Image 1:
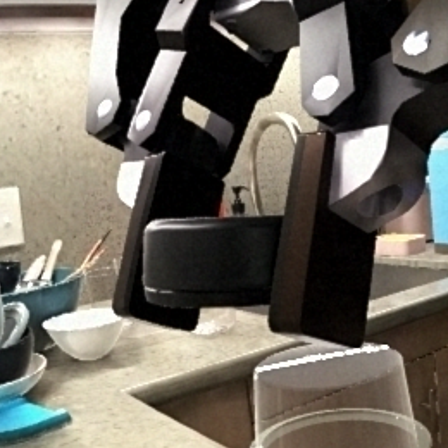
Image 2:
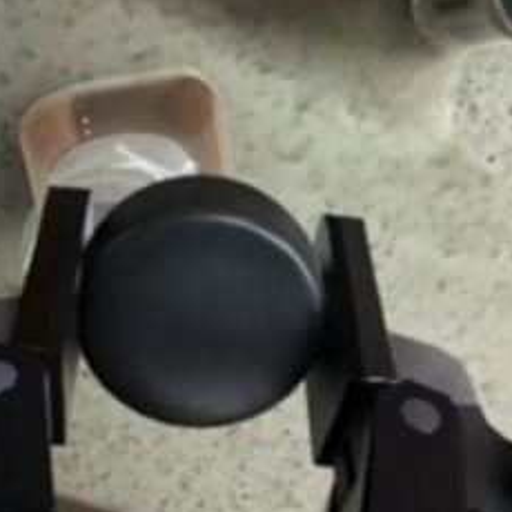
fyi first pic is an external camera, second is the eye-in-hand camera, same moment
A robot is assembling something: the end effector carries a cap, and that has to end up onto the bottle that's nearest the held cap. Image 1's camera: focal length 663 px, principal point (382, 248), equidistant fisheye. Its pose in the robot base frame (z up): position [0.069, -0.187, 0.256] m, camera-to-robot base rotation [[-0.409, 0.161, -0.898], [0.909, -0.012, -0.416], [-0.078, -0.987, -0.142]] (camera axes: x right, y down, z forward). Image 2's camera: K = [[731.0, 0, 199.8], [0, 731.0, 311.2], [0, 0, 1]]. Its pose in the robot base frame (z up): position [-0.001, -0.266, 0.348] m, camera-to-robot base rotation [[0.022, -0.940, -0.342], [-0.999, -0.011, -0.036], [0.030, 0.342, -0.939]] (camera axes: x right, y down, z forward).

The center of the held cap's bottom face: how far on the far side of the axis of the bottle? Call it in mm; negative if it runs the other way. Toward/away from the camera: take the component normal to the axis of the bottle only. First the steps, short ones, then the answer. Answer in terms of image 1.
Image 1: leading end at (239, 295), bottle at (328, 362)
Image 2: leading end at (198, 286), bottle at (106, 282)
Let g be the gap along the axis, d the offset away from image 1's camera, and s the offset to the right in image 1
s ≈ -16.6 mm
In image 1 it looks 15.5 mm out along the axis: 0.95 g + 0.3 d + 0.02 s = 15.5
In image 2 it looks 15.2 mm across the axis (right is positive): 0.78 d - 0.63 s = 15.2
Solving: g = 14.7 mm, d = 6.1 mm
So: 6.1
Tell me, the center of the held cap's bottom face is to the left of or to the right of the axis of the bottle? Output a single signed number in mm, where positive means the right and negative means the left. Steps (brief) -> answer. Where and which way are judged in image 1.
Leading end at (239, 295), bottle at (328, 362)
Gap along the axis ≈ 14.7 mm
Pushed straight on, it lands at (248, 362)
Its miss has a component of 79.2 px to the left
Scale that way ≈ 4.77 px/mm
Offset = 79.2 / 4.77 = 16.6 mm
So: -16.6
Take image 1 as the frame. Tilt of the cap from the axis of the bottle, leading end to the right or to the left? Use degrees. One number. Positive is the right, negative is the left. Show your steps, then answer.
Leading end at (239, 295)
10 mm back along its center line: (237, 247)
If it were straight, that would be at (234, 247)
The difference has a component of 2.8 px to the right
At about 4.79 px/mm, that's 2.8 / 4.79 = 0.6 mm
Its back end leans asin(0.6 / 10) = 3° that way, so its leading end points to the left
So: -3
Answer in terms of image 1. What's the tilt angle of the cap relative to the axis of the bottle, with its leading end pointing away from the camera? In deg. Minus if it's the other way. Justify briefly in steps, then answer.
If it were straight, the cap would be seen about 79° from end-on
It's seen about 84° from end-on
Its back end leans 84 - 79 = 5° further from the camera, so its leading end points nearer to the camera
So: -5
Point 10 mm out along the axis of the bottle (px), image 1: (323, 315)
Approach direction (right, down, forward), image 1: [0.08, 0.99, 0.14]
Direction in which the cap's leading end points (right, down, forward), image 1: [0.03, 1.00, 0.05]
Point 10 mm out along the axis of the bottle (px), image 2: (100, 300)
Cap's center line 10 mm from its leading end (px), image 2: (200, 311)
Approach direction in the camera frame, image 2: [-0.03, -0.34, 0.94]
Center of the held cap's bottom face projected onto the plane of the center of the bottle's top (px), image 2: (196, 262)
